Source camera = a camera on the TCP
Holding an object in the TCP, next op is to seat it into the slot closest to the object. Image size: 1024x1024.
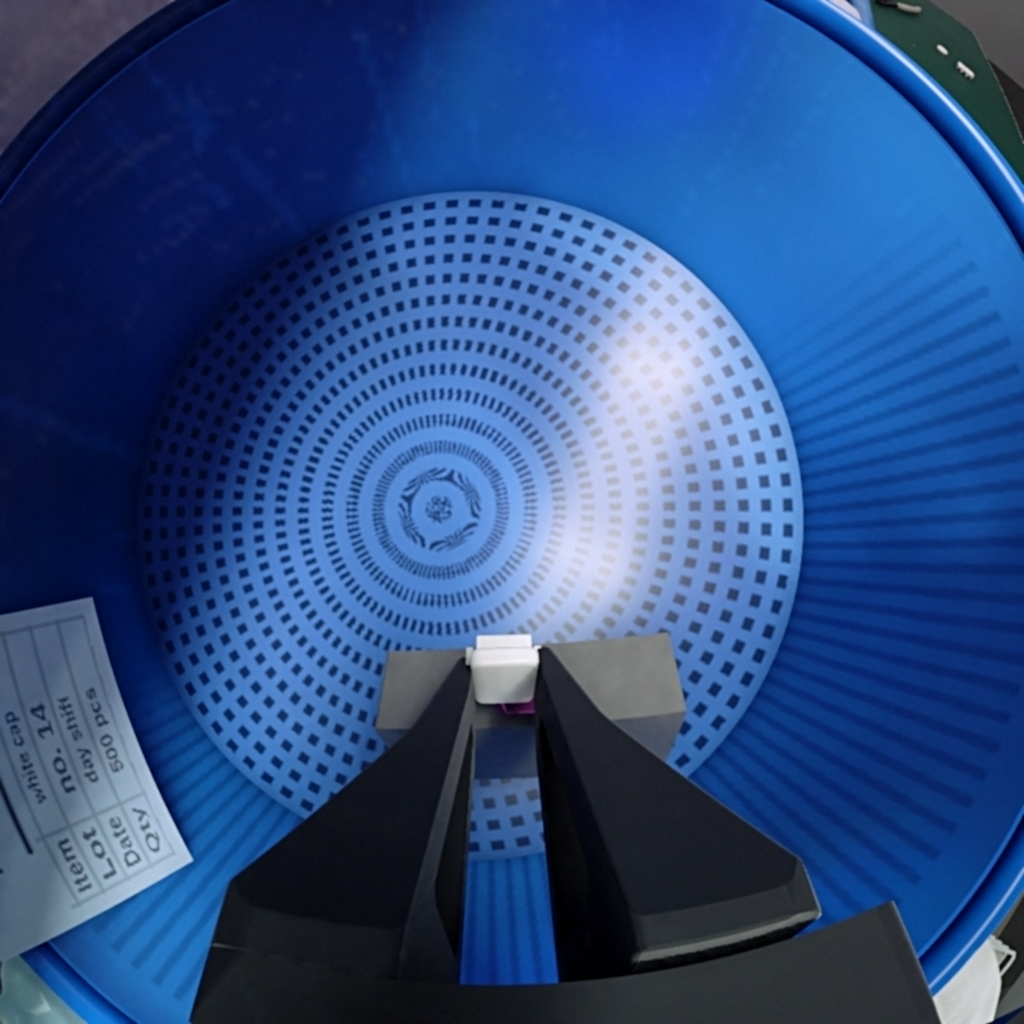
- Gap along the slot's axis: 4.9 mm
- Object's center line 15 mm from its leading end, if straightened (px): (495, 658)
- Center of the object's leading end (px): (503, 691)
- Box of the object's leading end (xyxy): [476, 677, 531, 704]
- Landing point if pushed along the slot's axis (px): (506, 700)

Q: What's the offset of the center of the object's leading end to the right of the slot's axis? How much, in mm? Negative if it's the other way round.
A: -6.9

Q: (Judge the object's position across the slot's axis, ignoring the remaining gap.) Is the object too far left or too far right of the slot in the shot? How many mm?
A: Left, 6.9 mm

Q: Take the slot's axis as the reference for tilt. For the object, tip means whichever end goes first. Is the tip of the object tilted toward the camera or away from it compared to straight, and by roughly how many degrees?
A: Away from the camera, 9°
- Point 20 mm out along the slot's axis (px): (527, 655)
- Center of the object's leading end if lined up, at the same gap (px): (532, 688)
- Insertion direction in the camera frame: [0.10, 0.75, 0.65]
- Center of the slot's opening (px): (534, 698)
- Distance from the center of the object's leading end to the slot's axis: 6.9 mm
